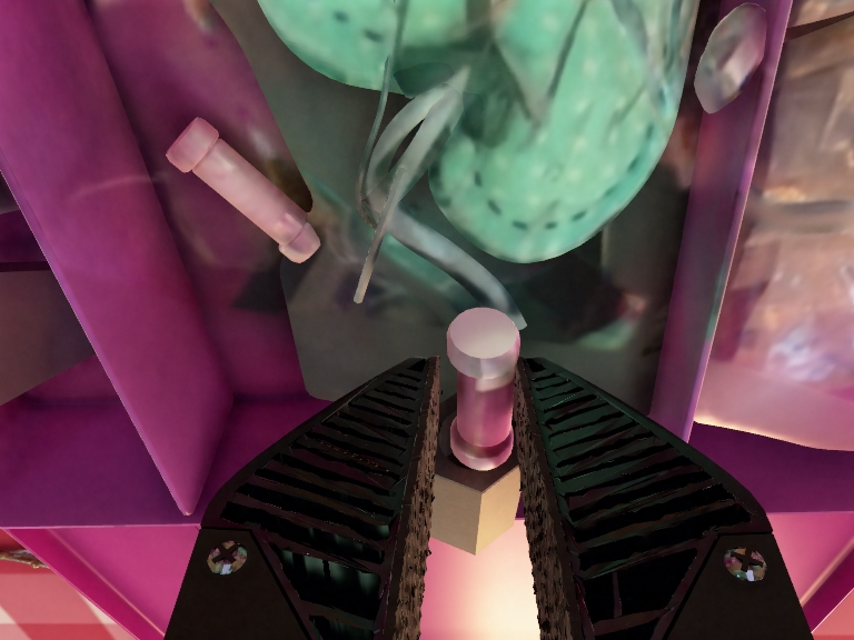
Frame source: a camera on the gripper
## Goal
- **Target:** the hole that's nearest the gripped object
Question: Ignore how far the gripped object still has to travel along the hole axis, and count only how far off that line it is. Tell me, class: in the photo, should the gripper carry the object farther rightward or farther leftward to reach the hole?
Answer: It should carry it farther leftward.
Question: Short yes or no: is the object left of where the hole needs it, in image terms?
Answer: No
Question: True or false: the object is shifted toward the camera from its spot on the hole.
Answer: True
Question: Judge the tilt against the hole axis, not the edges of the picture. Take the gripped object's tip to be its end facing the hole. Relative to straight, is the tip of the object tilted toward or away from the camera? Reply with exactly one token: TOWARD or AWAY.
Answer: TOWARD
